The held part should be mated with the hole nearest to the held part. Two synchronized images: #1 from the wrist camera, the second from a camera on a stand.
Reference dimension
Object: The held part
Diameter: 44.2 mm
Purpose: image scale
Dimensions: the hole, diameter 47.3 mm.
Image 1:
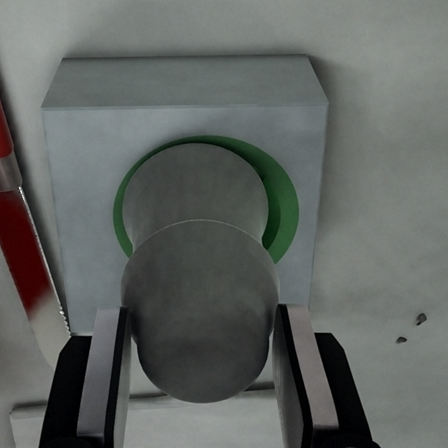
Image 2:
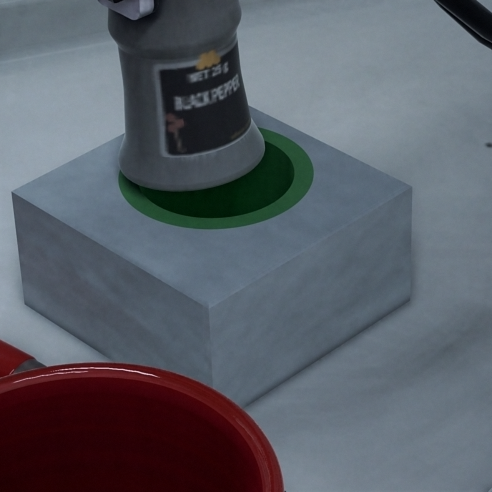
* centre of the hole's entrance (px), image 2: (215, 174)
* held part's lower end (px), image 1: (195, 209)
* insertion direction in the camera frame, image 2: [0.03, 0.82, 0.57]
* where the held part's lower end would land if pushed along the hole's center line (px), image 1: (195, 201)
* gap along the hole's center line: 4.8 mm
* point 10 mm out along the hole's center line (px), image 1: (207, 236)
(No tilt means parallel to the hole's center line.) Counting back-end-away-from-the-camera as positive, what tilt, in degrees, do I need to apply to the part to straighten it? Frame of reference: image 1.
6 degrees
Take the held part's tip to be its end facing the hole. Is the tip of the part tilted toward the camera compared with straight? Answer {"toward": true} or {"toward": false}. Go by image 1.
{"toward": false}
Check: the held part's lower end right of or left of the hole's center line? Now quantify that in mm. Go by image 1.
3.2 mm left
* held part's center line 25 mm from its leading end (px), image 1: (197, 250)
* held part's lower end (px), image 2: (192, 157)
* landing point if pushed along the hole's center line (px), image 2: (192, 170)
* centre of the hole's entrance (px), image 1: (206, 218)
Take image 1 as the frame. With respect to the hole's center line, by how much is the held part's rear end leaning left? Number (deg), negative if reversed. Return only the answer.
-1
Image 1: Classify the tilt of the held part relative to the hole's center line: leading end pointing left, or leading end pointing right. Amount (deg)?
1 degree left
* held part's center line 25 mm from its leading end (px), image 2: (182, 82)
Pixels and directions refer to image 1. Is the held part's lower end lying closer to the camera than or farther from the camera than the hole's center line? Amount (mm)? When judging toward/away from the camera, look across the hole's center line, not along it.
6.7 mm closer
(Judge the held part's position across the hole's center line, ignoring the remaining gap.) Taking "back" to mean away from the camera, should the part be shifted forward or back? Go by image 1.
back
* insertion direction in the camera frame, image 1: [-0.02, -0.50, 0.87]
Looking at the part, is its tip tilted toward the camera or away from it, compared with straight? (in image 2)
toward
